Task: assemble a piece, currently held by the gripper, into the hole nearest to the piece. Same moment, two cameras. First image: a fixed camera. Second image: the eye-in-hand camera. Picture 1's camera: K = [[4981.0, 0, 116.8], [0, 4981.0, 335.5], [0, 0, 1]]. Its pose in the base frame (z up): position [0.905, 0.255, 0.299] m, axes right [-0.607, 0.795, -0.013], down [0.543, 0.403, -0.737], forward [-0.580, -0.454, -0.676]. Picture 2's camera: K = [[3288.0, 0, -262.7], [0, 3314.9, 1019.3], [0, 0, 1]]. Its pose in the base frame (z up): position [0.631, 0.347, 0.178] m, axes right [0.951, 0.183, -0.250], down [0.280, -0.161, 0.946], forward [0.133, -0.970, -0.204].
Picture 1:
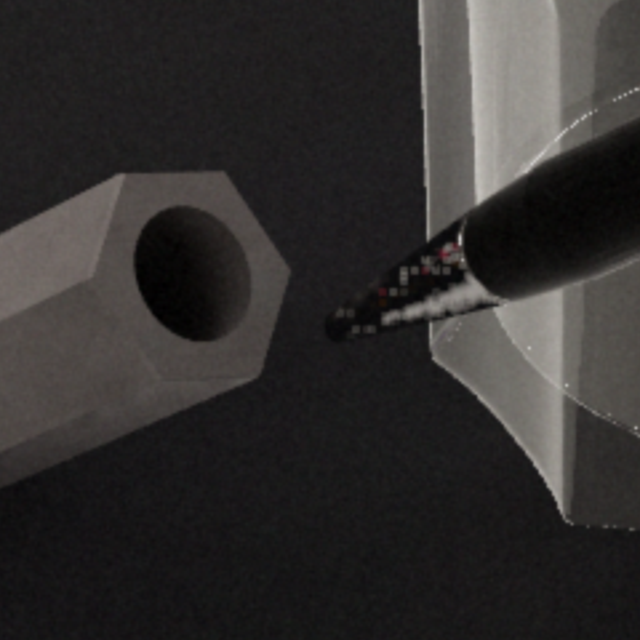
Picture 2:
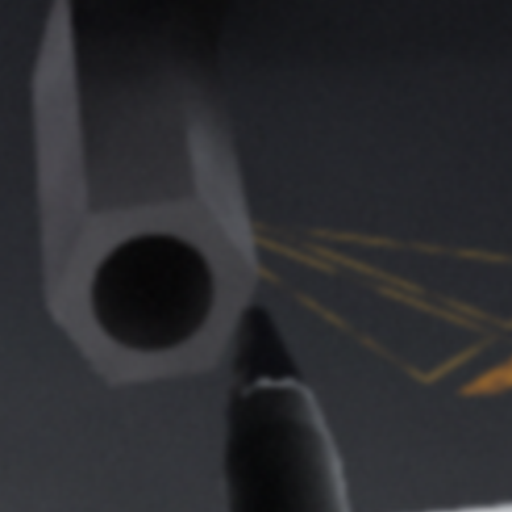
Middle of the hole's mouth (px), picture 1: [193, 273]
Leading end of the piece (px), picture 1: [335, 329]
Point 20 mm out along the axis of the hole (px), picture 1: [349, 200]
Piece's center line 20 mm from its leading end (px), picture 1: [503, 250]
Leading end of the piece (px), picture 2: [254, 318]
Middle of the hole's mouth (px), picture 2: [152, 293]
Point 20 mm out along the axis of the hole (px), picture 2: [165, 390]
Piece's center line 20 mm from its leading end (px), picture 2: [272, 426]
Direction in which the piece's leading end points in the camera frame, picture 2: [0.06, -0.58, 0.81]
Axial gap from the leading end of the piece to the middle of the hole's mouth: 16.6 mm
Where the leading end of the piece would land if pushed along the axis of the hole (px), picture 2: [240, 239]
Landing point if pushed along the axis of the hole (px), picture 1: [204, 386]

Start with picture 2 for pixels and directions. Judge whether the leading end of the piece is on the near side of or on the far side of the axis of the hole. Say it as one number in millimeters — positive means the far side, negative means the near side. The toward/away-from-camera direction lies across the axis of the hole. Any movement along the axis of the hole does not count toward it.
-3.2

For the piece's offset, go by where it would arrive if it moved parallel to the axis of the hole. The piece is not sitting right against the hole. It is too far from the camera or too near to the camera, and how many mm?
Too near to the camera, by 3.2 mm.

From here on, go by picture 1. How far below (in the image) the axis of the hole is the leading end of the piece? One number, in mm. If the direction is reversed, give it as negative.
7.9

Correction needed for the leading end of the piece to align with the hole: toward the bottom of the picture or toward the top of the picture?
Up
